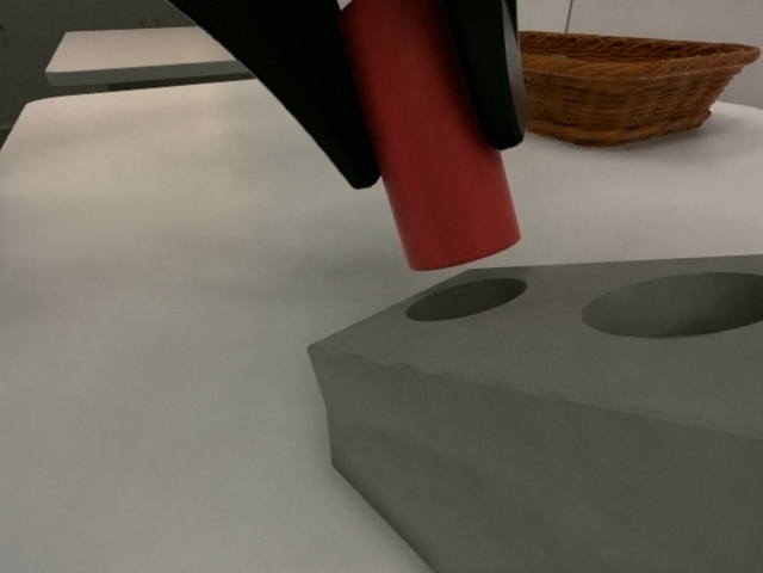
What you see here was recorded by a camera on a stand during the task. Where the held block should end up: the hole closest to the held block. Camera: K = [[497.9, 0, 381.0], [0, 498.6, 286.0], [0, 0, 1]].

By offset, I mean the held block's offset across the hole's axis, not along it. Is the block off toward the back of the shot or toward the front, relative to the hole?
Toward the back
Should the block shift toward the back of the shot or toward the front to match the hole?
Toward the front
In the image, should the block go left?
Yes
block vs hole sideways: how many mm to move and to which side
2 mm, left
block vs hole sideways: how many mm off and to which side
2 mm, right
